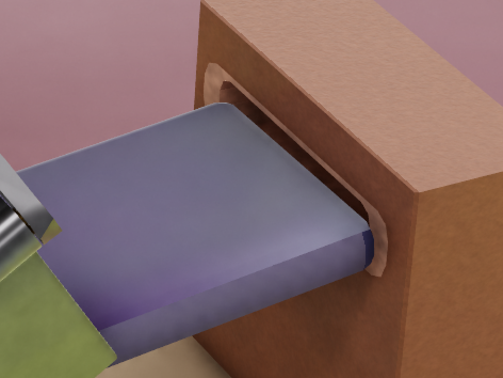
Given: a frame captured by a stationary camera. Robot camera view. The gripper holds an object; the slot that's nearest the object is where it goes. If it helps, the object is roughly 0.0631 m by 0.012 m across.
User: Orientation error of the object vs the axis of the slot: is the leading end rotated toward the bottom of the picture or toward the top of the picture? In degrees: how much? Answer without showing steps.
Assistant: up, 6 deg
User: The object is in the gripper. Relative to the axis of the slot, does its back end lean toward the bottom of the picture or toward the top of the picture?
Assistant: down
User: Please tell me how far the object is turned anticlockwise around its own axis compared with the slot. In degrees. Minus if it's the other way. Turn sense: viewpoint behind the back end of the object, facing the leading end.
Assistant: 1
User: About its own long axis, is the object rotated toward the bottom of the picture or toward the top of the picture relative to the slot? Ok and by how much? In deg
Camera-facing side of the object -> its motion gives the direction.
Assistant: up, 1 deg
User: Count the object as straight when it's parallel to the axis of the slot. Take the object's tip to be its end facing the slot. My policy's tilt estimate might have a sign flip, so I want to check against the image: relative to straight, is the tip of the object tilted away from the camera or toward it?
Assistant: The tip is tilted toward the camera.
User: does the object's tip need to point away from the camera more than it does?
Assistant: yes
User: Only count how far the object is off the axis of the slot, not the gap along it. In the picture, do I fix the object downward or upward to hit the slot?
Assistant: Fix it upward in the picture.
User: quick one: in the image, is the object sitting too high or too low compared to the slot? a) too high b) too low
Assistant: b
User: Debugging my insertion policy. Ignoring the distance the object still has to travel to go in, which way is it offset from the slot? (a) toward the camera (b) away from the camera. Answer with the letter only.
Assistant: a
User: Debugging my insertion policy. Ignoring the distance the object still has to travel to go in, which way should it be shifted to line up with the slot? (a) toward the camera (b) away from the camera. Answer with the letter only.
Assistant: b
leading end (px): (303, 178)
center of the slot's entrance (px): (291, 166)
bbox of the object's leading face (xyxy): [233, 102, 379, 259]
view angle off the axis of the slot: 62 deg
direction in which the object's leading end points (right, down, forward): [0.84, -0.30, 0.45]
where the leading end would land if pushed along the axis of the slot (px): (308, 176)
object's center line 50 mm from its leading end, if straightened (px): (96, 229)
